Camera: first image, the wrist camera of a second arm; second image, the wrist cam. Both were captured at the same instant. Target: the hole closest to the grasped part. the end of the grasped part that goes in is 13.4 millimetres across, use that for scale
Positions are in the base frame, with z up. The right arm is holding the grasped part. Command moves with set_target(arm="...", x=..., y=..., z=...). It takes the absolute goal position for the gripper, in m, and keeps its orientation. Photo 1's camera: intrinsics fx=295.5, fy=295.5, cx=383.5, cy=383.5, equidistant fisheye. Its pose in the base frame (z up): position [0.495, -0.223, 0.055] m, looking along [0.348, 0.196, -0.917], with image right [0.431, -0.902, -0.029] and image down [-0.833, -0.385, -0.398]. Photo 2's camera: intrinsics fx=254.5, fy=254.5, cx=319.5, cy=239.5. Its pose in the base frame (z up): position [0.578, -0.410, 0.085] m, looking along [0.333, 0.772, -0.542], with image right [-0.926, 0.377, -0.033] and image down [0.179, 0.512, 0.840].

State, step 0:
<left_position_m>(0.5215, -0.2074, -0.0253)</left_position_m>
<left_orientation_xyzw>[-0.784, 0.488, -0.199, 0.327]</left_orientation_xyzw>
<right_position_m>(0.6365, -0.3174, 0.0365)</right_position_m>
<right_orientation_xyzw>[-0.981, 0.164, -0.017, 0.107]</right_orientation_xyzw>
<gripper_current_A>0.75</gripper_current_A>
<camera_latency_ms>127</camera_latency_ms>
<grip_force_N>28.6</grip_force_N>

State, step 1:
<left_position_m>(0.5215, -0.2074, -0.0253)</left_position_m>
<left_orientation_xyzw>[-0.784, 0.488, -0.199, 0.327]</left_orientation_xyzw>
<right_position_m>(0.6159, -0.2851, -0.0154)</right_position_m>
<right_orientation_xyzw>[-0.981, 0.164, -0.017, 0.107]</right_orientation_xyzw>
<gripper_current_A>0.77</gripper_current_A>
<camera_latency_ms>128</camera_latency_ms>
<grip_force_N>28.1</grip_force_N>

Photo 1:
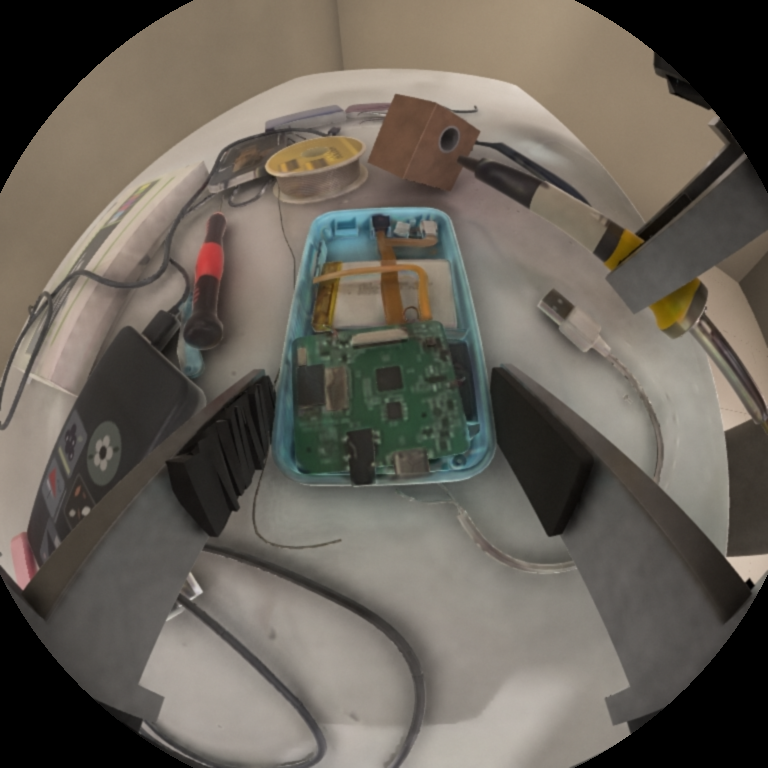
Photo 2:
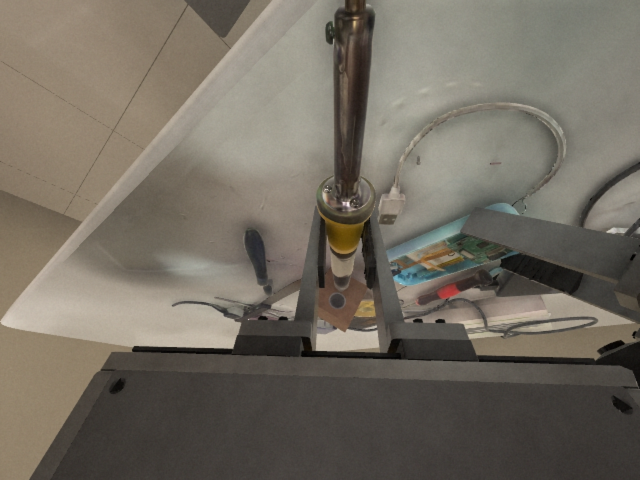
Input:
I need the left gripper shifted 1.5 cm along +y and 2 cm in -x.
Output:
set_target(arm="left", x=0.5015, y=-0.1924, z=-0.0253)
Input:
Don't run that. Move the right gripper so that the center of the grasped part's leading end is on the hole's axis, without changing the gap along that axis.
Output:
set_target(arm="right", x=0.6181, y=-0.2862, z=-0.0072)
